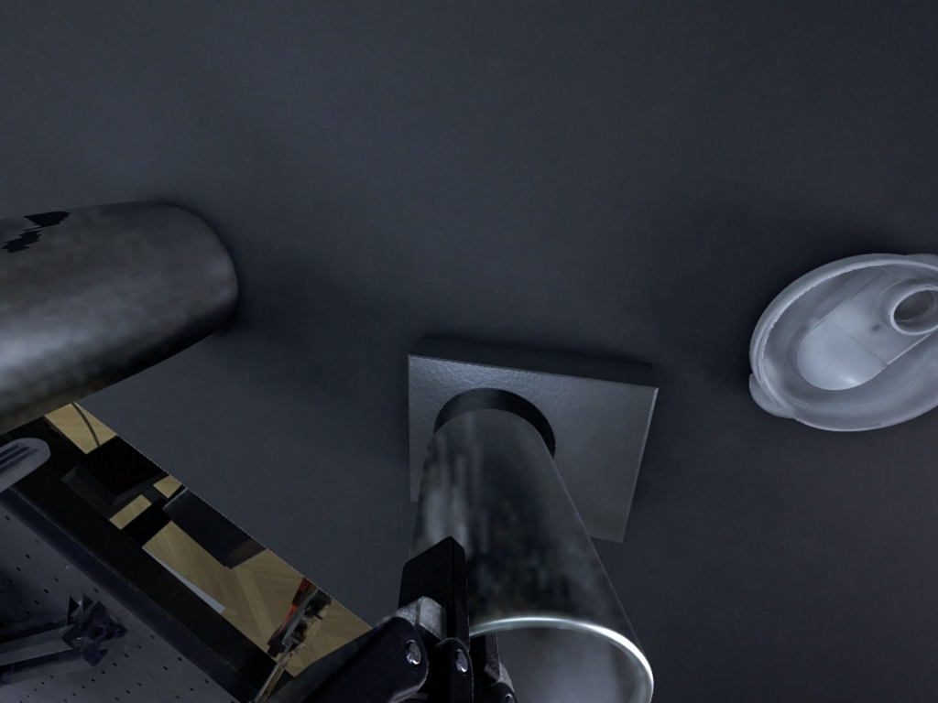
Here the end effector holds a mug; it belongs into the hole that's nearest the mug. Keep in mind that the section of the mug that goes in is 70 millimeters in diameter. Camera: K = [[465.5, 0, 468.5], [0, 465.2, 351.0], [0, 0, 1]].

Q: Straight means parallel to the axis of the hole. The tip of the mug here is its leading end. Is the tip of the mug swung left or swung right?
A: It's swung left.
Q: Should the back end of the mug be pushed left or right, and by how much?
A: Left, 16°
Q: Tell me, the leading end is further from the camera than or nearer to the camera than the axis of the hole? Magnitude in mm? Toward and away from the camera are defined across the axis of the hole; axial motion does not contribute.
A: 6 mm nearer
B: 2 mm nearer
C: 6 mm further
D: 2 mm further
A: C
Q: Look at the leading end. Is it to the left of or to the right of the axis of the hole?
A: left
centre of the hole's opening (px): x=492, y=442
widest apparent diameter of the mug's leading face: 121 px
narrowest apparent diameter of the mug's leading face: 97 px
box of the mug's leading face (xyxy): [424, 408, 545, 505]
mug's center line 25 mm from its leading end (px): x=489, y=490
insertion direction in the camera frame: [0.23, -0.40, 0.89]
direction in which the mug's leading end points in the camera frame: [-0.06, -0.42, 0.91]
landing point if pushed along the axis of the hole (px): x=488, y=449
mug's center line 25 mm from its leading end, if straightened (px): x=475, y=488
